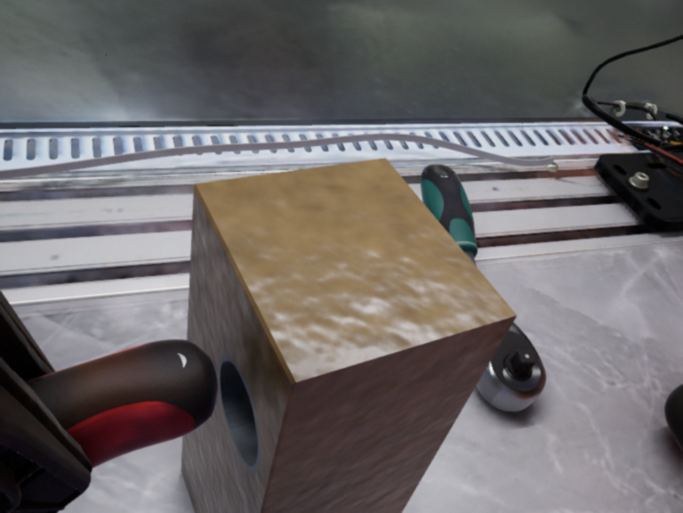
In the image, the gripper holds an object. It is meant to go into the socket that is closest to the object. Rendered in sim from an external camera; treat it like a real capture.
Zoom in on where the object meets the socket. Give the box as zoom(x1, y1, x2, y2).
zoom(0, 140, 340, 480)
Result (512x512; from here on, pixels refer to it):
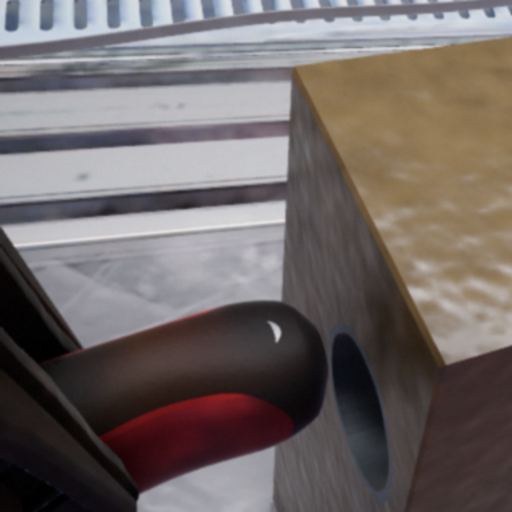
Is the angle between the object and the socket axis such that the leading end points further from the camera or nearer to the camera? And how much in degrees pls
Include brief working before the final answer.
Leading end at (320,350)
20 mm back along its center line: (173,401)
If it were straight, that would be at (171,391)
The difference has a component of 1.2 px further from the camera
At about 0.73 px/mm, that's 1.2 / 0.73 = 1.6 mm
Its back end leans asin(1.6 / 20) = 5° that way, so its leading end points nearer to the camera
Answer: Nearer, 5 degrees
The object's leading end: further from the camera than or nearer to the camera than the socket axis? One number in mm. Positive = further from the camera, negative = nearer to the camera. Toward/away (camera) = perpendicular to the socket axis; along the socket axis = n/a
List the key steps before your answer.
Leading end at (320,350), socket at (358,410)
Gap along the axis ≈ 4.0 mm
Pushed straight in, it lands at (348,342)
Its miss has a component of 7.2 px nearer to the camera
Scale that way ≈ 1.81 px/mm
Offset = 7.2 / 1.81 = 4.0 mm
Answer: -4.0
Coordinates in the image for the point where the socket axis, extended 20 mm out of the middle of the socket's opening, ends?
(216,455)
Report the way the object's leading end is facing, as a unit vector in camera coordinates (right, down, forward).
[0.89, -0.26, 0.38]
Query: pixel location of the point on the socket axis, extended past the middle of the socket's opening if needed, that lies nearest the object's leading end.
(331,419)
